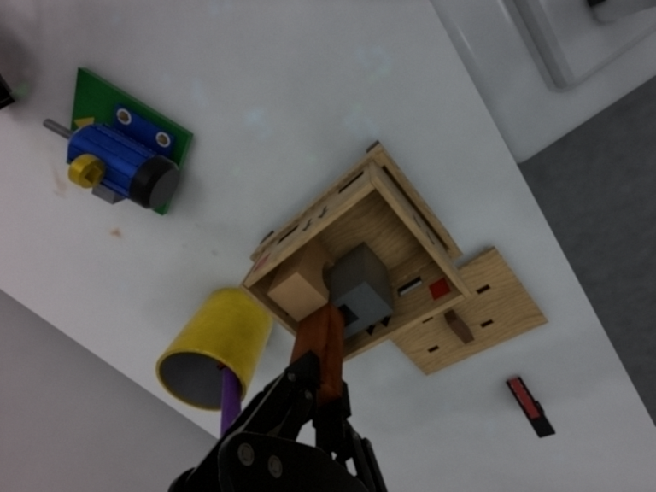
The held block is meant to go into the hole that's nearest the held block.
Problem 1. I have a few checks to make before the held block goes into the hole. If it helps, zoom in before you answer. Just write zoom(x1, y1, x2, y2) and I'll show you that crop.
zoom(220, 270, 370, 420)
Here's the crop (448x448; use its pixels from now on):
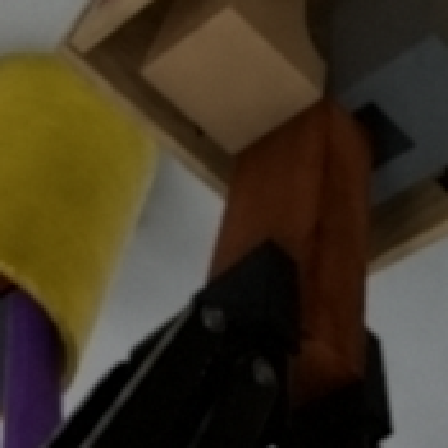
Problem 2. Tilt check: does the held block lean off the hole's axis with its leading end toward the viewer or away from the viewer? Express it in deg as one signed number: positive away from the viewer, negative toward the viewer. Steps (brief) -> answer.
Leading end at (304, 144)
20 mm back along its center line: (294, 210)
If it were straight, that would be at (292, 210)
The difference has a component of 1.1 px toward the viewer
At about 3.55 px/mm, that's 1.1 / 3.55 = 0.3 mm
Its tail end leans asin(0.3 / 20) = 1° that way, so its leading end points away from the viewer
So: +1
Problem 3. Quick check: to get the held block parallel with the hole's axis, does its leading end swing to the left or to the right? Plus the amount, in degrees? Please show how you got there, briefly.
Leading end at (304, 144)
20 mm back along its center line: (294, 210)
If it were straight, that would be at (292, 210)
The difference has a component of 2.2 px to the right
At about 4.9 px/mm, that's 2.2 / 4.9 = 0.4 mm
Its tail end leans asin(0.4 / 20) = 1° that way, so its leading end points to the left
So: right, 1°
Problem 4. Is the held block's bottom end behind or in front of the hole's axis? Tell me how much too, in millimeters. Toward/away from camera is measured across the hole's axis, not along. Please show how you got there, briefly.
Leading end at (304, 144), hole at (344, 153)
Gap along the axis ≈ 1.1 mm
Pushed straight in, it lands at (304, 140)
Its miss has a component of 6.1 px toward the viewer
Scale that way ≈ 3.36 px/mm
Offset = 6.1 / 3.36 = 1.8 mm
So: in front, 1.8 mm
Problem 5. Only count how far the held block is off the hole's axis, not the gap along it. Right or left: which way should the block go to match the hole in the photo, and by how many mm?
Right, 9.4 mm
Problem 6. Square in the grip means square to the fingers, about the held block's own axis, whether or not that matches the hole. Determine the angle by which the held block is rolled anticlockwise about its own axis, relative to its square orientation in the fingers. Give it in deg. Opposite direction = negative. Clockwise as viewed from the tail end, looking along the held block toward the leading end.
-1
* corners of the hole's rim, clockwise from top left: (274, 160), (371, 99), (418, 145), (319, 202)
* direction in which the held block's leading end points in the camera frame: [0.08, -0.45, 0.89]
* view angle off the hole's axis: 42°
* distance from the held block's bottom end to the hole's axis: 9.6 mm
